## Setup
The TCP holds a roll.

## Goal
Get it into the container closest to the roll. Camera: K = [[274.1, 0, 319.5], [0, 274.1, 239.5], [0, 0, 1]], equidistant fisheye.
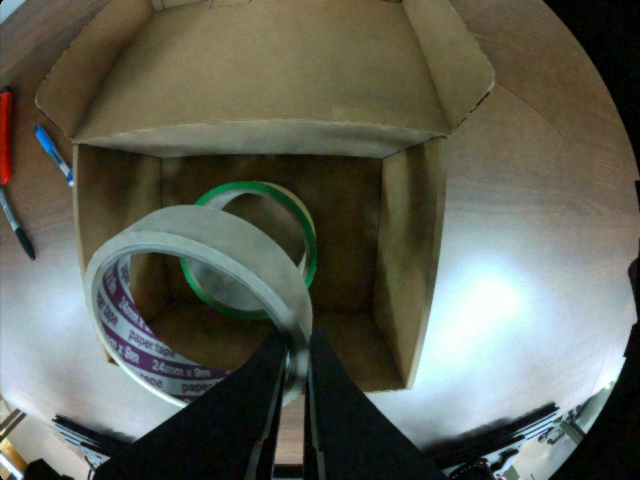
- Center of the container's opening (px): (228,275)
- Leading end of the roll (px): (205,309)
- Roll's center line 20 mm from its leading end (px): (187,342)
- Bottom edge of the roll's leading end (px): (226,377)
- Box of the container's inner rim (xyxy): [77, 135, 441, 389]
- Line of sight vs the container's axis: 25°
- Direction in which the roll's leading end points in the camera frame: [0.00, -0.39, 0.92]
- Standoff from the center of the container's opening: 13.3 mm
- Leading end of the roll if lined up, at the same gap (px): (219,286)
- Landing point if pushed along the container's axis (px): (214,297)
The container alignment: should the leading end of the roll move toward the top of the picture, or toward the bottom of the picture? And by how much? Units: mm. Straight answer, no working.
Up, 10.8 mm
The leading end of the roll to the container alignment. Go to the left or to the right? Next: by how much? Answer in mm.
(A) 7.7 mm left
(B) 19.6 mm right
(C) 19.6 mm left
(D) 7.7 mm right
D
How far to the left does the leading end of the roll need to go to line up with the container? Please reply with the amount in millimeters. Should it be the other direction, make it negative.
-7.7
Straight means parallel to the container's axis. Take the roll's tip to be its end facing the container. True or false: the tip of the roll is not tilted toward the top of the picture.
False
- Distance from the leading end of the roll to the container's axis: 13.2 mm
